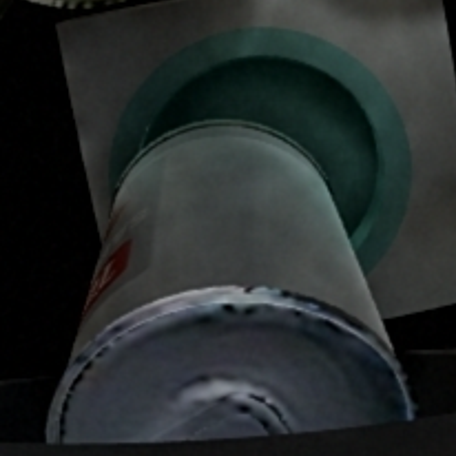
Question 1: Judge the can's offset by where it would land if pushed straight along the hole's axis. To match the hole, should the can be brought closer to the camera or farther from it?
Closer
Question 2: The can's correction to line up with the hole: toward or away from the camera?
Toward
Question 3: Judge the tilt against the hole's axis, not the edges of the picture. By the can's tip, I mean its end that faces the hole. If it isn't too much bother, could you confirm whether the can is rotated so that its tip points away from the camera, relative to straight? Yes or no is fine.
No
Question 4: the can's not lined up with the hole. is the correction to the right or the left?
to the right
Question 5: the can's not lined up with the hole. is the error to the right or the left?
to the left
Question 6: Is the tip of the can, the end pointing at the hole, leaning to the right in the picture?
No
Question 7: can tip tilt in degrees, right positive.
-2
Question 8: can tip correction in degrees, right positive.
2
